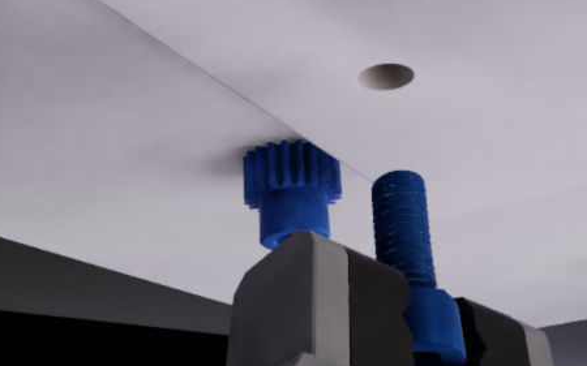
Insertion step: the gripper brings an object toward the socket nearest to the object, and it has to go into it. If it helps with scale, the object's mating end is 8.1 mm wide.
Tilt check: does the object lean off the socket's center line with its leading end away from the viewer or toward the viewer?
away
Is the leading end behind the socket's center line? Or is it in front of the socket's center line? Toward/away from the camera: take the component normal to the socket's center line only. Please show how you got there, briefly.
Leading end at (398, 186), socket at (385, 78)
Gap along the axis ≈ 21.2 mm
Pushed straight in, it lands at (384, 58)
Its miss has a component of 20.0 px toward the viewer
Scale that way ≈ 3.0 px/mm
Offset = 20.0 / 3.0 = 6.7 mm
Answer: in front
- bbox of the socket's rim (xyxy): [357, 64, 413, 90]
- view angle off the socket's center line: 62°
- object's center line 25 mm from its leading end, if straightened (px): (415, 360)
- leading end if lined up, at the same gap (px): (398, 201)
